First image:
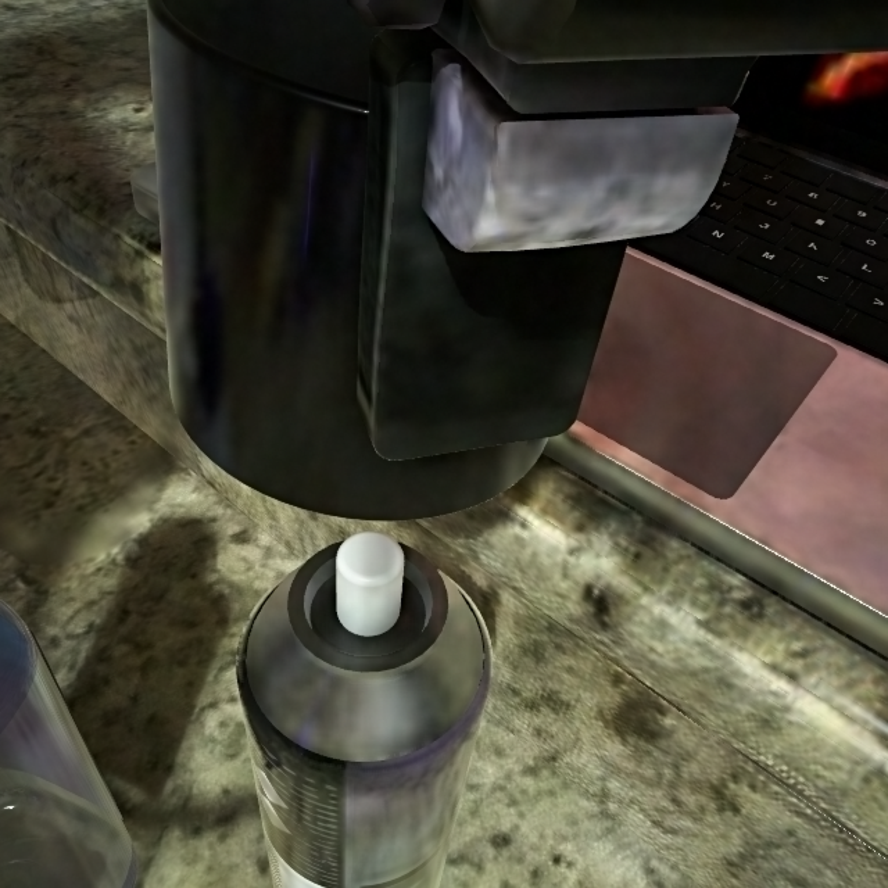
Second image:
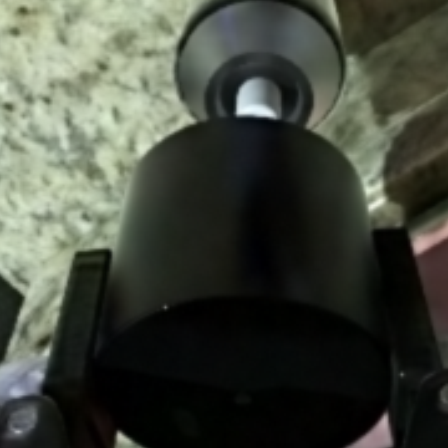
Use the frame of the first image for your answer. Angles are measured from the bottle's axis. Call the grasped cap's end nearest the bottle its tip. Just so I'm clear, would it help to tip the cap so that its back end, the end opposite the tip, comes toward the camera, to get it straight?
Yes
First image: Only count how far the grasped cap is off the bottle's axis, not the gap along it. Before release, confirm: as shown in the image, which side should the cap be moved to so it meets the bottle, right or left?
Right
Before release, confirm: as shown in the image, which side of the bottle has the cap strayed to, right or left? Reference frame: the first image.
Left
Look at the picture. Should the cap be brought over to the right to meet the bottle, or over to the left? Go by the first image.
right
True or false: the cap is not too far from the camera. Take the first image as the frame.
True
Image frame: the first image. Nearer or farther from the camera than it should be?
nearer
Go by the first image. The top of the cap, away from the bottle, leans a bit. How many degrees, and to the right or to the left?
5° to the right
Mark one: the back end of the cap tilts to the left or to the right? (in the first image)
right
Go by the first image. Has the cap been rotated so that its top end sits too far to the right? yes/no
yes
